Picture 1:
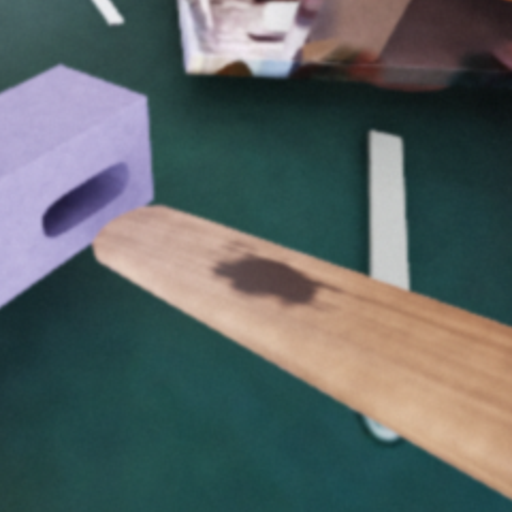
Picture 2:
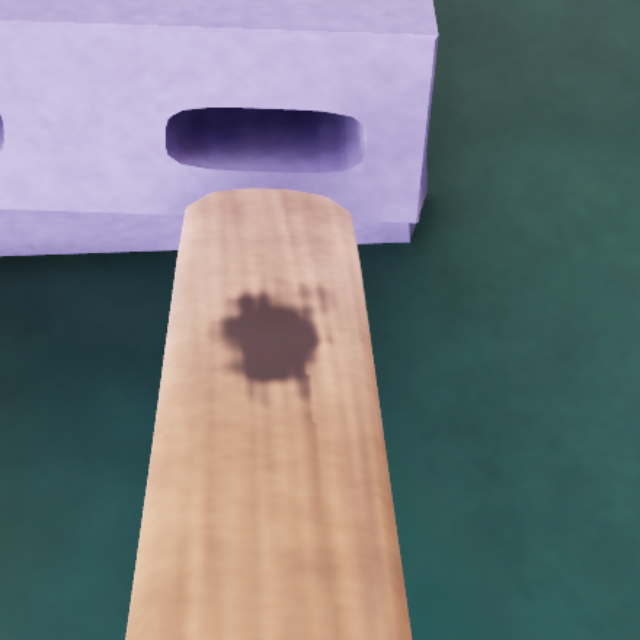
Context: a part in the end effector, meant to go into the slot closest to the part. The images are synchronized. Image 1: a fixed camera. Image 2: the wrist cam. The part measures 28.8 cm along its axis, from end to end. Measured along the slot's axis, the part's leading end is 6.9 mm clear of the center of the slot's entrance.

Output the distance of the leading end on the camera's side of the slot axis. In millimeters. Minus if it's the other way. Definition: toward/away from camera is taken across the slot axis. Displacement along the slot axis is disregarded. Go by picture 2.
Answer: -4.2
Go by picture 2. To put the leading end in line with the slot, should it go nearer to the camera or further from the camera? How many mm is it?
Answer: 4.2 mm nearer
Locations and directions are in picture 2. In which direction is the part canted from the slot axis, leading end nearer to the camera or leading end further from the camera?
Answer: further
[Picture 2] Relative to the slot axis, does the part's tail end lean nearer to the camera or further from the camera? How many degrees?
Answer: 5° nearer
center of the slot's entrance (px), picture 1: (88,199)
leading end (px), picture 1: (112,223)
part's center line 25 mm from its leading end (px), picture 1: (197,262)
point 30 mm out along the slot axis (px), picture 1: (189,253)
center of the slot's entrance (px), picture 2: (265,140)
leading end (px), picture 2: (268,194)
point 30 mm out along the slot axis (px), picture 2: (264,269)
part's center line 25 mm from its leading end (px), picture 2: (268,290)
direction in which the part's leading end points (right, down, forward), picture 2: [0.02, -0.48, 0.88]
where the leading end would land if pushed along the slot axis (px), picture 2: (268,166)
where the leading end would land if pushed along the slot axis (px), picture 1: (91,212)
